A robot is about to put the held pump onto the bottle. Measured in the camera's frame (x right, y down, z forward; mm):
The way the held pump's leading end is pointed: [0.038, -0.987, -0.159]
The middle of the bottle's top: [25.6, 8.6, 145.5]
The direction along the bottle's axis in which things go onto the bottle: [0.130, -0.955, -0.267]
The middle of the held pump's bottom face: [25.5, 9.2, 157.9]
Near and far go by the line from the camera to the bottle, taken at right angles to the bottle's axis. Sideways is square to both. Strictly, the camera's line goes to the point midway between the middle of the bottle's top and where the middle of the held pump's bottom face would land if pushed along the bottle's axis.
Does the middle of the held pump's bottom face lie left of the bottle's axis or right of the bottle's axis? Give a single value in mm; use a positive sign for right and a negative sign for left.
-2

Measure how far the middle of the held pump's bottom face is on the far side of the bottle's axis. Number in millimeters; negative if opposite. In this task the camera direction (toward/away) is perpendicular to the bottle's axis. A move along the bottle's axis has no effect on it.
12

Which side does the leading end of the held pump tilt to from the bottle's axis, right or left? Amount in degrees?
left, 6°

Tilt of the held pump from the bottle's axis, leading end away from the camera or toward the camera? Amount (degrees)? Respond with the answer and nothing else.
away, 5°
